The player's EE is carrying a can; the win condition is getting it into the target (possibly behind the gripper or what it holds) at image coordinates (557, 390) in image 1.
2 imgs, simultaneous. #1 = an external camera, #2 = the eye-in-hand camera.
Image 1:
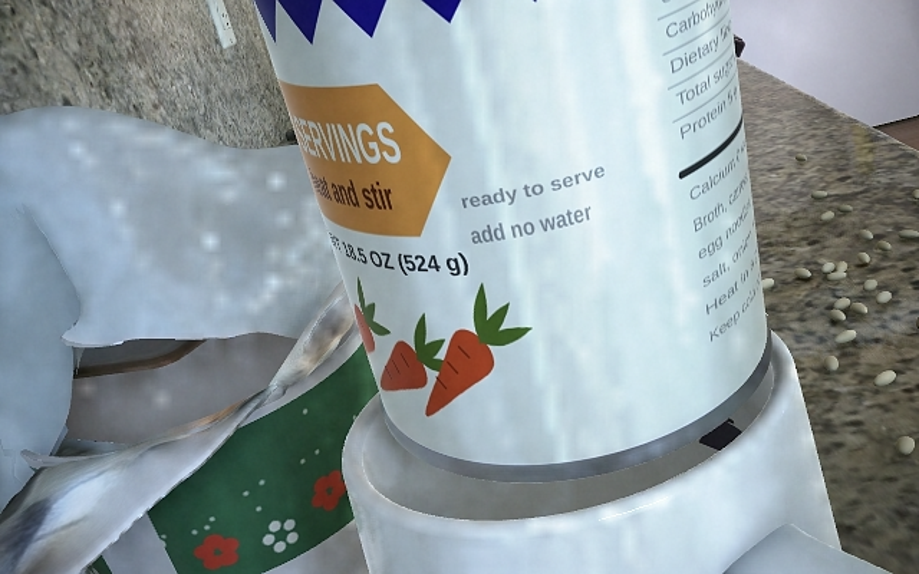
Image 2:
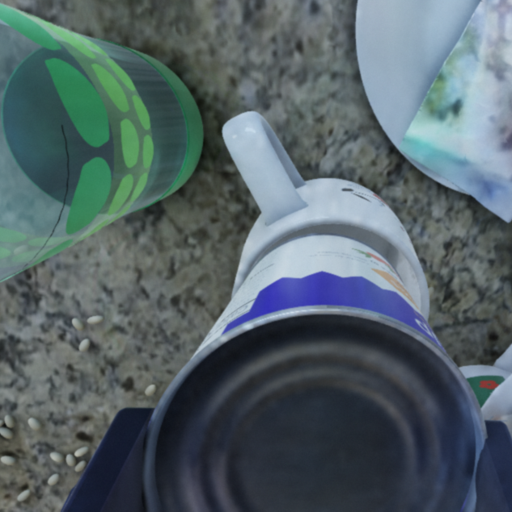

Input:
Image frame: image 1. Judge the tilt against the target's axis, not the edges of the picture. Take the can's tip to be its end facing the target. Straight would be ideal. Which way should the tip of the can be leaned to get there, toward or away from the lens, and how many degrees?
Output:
Toward the lens, 6°
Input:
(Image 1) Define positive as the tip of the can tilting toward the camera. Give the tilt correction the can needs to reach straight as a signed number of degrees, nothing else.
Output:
6
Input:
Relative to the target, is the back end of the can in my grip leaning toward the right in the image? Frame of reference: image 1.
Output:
Yes
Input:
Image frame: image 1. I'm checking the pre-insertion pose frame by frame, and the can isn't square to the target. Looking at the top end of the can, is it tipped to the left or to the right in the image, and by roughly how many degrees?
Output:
To the right, about 2°
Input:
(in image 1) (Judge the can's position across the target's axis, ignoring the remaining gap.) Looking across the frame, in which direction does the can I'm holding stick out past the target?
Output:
To the right.
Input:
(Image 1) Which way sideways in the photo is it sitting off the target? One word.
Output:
right
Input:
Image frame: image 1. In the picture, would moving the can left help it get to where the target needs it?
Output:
Yes
